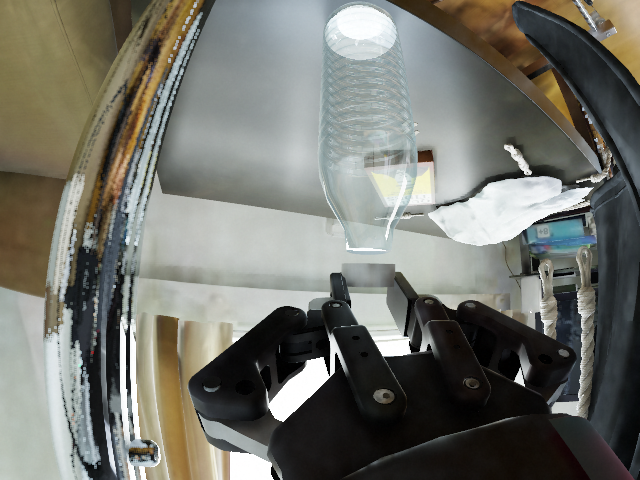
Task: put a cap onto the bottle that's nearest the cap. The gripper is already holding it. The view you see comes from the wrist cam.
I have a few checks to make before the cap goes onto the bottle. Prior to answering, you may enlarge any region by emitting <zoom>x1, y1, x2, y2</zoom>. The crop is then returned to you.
<zoom>310, 220, 410, 320</zoom>
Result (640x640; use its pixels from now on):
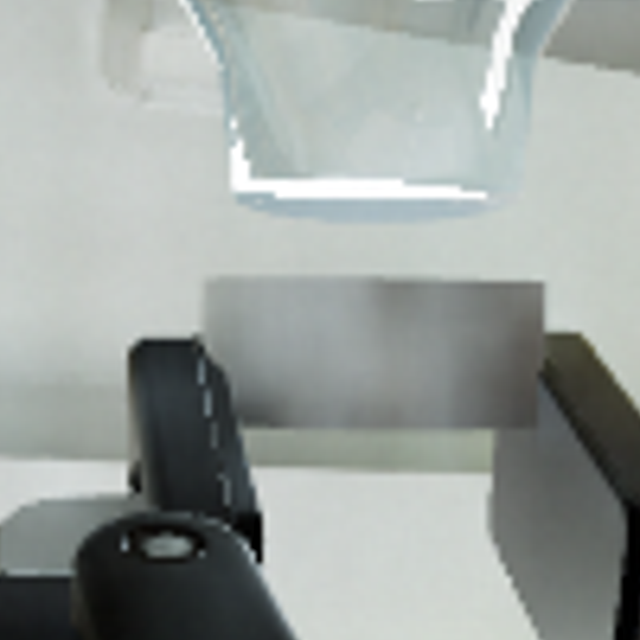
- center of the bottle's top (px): (378, 198)
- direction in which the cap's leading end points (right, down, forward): [0.02, -1.00, 0.10]
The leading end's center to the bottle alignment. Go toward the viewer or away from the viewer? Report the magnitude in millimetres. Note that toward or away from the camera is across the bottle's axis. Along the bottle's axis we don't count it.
Can't tell exactly from this view: probably between 6.0 mm toward and 7.0 mm away. I'd look again from closer, or from another side.
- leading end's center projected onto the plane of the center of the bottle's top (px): (374, 199)
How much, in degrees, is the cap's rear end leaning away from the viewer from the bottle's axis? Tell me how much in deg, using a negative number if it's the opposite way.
7.1
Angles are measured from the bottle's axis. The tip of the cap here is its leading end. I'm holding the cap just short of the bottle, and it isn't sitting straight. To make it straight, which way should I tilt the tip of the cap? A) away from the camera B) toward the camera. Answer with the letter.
A
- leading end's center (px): (374, 281)
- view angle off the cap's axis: 88.9 degrees
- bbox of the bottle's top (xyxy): [231, 168, 524, 223]
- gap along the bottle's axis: 7.1 mm
